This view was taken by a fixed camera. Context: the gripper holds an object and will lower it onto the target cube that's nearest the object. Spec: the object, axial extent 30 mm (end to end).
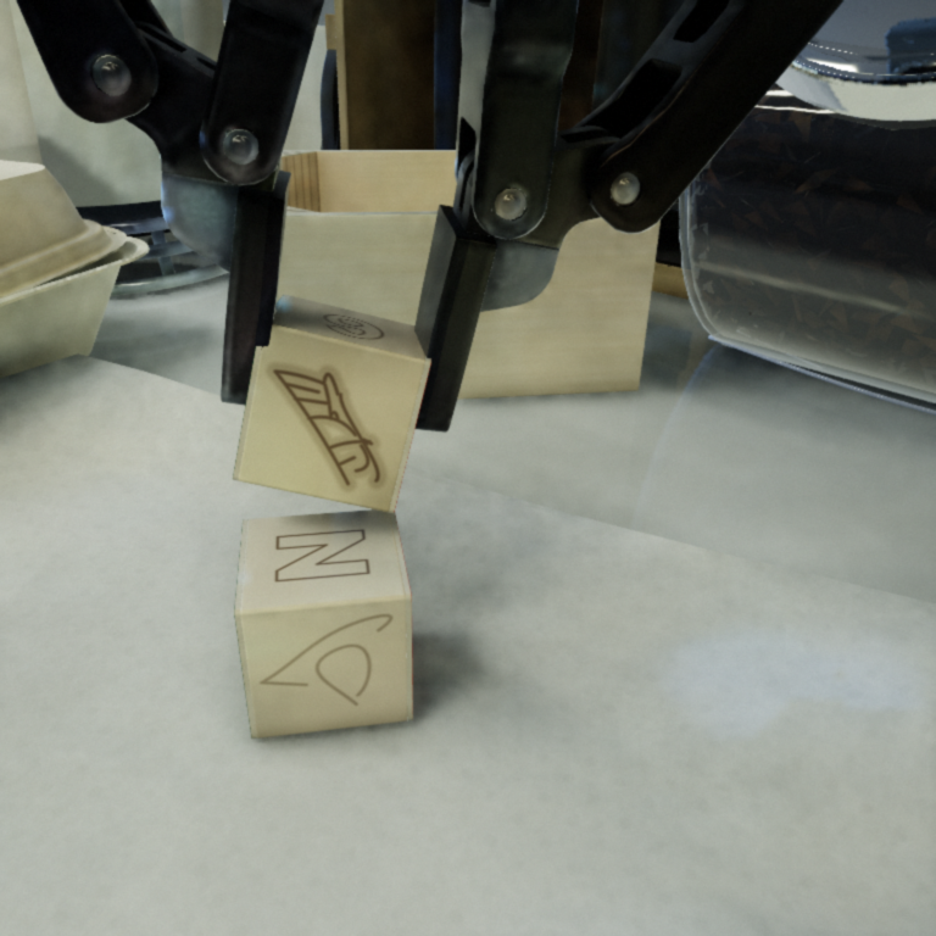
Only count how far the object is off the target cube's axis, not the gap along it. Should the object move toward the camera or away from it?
toward
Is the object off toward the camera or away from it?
away
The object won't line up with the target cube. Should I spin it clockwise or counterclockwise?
Spin it 8° counterclockwise.
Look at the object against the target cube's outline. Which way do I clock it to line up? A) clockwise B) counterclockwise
B
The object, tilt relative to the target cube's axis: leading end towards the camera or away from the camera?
towards
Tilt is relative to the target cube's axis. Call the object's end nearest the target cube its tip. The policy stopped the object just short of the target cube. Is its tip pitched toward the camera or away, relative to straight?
Its tip is pitched toward the camera.
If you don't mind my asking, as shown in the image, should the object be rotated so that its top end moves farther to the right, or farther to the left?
Its top end should move 15° farther to the left.
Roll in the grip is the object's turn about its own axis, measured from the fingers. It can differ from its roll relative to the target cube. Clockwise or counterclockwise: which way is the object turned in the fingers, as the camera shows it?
clockwise
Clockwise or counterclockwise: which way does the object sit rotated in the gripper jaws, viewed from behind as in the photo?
Clockwise
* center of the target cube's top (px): [321, 554]
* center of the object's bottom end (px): [321, 469]
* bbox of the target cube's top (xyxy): [233, 506, 412, 612]
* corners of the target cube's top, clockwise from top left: [242, 517], [394, 506], [412, 596], [233, 612]
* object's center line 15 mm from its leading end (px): [337, 398]
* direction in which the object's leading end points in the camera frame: [-0.25, 0.91, 0.33]
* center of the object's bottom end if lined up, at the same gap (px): [319, 519]
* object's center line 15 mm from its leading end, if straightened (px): [317, 400]
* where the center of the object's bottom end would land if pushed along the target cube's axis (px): [324, 502]
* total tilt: 16 degrees
